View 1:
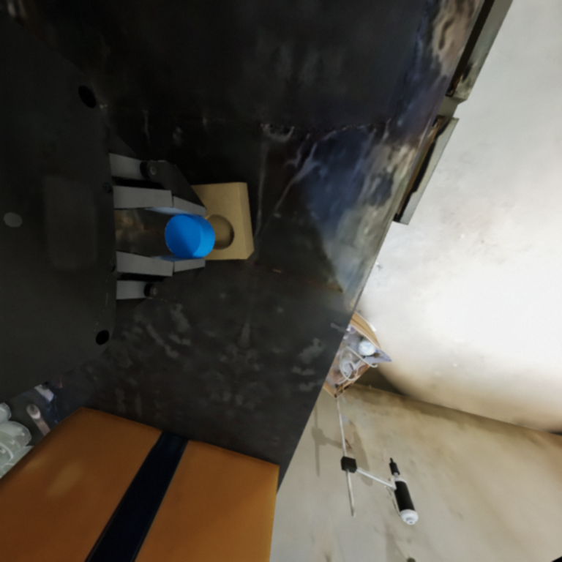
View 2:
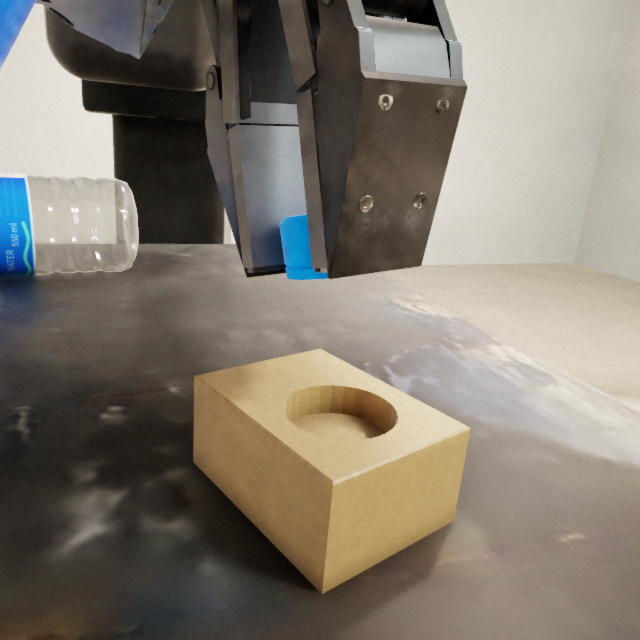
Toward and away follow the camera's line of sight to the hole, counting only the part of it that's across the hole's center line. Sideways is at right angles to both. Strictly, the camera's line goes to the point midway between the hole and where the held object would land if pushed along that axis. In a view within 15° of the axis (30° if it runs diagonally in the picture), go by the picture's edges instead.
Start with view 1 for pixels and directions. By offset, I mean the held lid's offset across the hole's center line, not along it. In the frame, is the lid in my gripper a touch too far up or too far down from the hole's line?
up

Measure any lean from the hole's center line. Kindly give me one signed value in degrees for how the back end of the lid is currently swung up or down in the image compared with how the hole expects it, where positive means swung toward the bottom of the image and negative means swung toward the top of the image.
-14.5°

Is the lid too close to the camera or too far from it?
Too close
